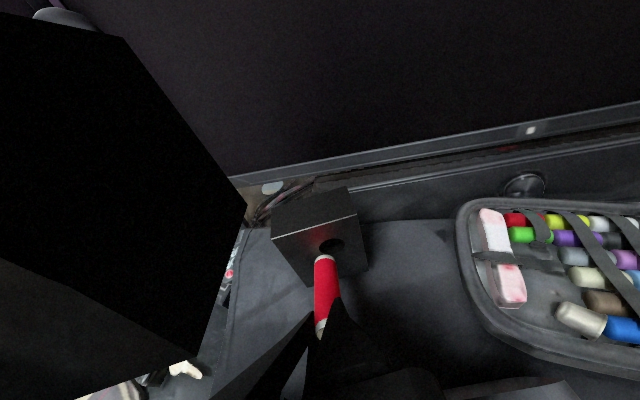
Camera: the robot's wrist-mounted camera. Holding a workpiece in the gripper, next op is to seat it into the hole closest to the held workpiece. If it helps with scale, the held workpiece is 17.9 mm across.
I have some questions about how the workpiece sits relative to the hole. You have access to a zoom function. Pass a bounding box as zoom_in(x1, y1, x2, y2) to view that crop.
zoom_in(270, 210, 390, 330)
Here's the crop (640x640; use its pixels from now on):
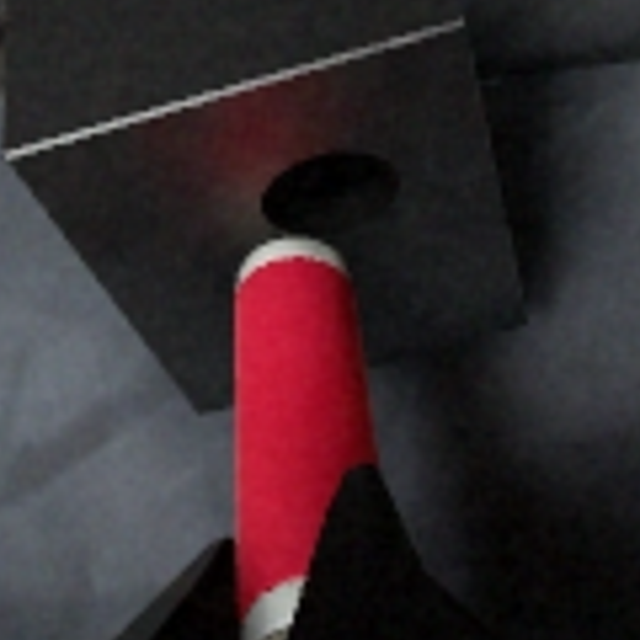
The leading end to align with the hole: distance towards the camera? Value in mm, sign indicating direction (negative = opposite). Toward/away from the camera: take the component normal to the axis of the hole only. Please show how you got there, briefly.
Leading end at (293, 278), hole at (330, 195)
Gap along the axis ≈ 5.1 mm
Pushed straight in, it lands at (287, 249)
Its miss has a component of 44.1 px further from the camera
Scale that way ≈ 3.66 px/mm
Offset = 44.1 / 3.66 = 12.0 mm
Final answer: 12.0
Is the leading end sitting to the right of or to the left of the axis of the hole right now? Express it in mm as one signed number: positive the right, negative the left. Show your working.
Leading end at (293, 278), hole at (330, 195)
Gap along the axis ≈ 5.1 mm
Pushed straight in, it lands at (287, 249)
Its miss has a component of 53.1 px to the left
Scale that way ≈ 6.57 px/mm
Offset = 53.1 / 6.57 = 8.1 mm
Final answer: -8.1
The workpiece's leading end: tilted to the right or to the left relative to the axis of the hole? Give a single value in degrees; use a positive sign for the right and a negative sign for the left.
4
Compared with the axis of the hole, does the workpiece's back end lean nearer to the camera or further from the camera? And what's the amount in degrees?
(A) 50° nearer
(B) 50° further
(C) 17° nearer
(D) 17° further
C
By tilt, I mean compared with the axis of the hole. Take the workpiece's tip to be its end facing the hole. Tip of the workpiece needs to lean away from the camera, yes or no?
No
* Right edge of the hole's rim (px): (399, 181)
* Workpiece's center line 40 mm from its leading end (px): (311, 516)
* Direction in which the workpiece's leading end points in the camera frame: [-0.03, -0.45, 0.89]
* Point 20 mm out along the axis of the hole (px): (358, 318)
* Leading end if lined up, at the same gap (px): (337, 224)
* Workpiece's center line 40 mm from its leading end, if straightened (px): (345, 559)
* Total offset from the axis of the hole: 14.5 mm
